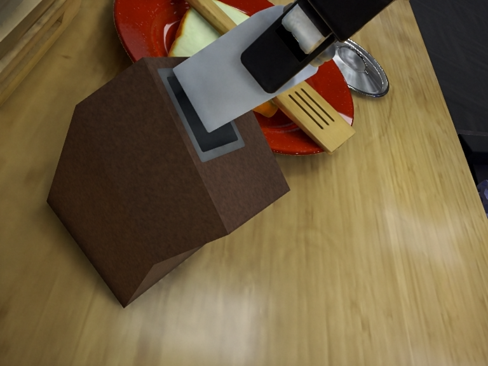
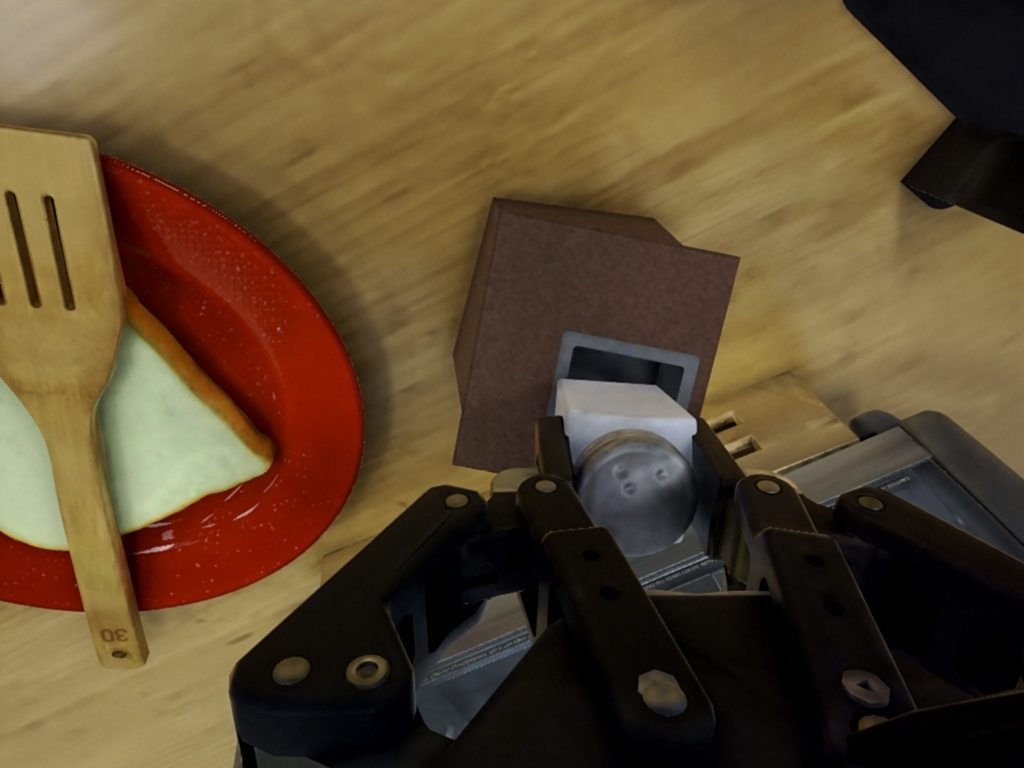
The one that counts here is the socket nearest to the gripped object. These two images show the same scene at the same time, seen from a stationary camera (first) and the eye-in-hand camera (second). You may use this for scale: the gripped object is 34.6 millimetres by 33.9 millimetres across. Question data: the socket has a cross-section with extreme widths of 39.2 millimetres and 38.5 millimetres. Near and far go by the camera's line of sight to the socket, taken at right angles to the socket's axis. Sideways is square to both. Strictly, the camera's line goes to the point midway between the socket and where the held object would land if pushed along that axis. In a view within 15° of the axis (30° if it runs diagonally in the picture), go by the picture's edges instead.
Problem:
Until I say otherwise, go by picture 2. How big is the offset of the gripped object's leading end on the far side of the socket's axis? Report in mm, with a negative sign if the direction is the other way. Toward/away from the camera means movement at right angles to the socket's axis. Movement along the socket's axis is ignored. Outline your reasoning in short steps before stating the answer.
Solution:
Picture 2: leading end at (603,431), socket at (616,411)
Picture 1: leading end at (205,95), socket at (205,110)
Let g be the gap along the axis, d the offset away from picture 2's camera, and s the offset to the right in picture 2
s ≈ -7.4 mm
In picture 2 it looks 3.0 mm out along the axis: 0.26 g + 0.96 d + 0.06 s = 3.0
In picture 1 it looks 4.0 mm out along the axis: 0.87 g - 0.27 d - 0.41 s = 4.0
Solving: g = 2.1 mm, d = 3.0 mm
Answer: 3.0
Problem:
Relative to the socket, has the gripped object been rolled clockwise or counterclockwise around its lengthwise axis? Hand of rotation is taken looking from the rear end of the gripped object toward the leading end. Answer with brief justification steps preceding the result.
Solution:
Across its leading end, its midline runs from (553,427) to (652,434)
Matched to the socket, that would run from (554,421) to (651,440)
So it's rolled about 7° counterclockwise
Answer: counterclockwise
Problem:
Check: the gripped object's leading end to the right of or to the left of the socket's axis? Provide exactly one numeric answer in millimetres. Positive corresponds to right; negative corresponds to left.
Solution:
-7.4
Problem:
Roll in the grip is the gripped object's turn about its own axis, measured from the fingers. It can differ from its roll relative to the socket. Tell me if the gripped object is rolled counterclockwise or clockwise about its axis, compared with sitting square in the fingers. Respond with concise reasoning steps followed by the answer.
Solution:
Across its leading end, its midline runs from (553,427) to (652,434)
Square in the fingers, that would run from (553,429) to (652,432)
So it's rolled about 2° clockwise
Answer: clockwise
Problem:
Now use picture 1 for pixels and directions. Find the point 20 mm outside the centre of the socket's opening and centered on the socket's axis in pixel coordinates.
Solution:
(236,92)
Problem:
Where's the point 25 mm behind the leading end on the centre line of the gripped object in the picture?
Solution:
(244,71)
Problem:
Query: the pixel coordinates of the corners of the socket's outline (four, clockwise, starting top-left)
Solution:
(165,76), (207,73), (238,139), (202,152)
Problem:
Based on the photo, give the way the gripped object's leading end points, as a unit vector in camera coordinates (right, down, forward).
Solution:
[-0.79, 0.37, 0.48]
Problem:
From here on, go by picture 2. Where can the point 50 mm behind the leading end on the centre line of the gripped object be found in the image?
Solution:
(625,477)
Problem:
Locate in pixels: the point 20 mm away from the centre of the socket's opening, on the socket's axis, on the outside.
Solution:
(626,425)
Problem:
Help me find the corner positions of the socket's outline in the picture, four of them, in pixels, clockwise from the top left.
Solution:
(574,345), (685,366), (658,475), (550,454)
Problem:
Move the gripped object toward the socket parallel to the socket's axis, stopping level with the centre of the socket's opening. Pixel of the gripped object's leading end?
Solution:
(602,429)
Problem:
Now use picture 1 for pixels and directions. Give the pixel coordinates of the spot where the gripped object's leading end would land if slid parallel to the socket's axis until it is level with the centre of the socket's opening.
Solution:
(202,97)
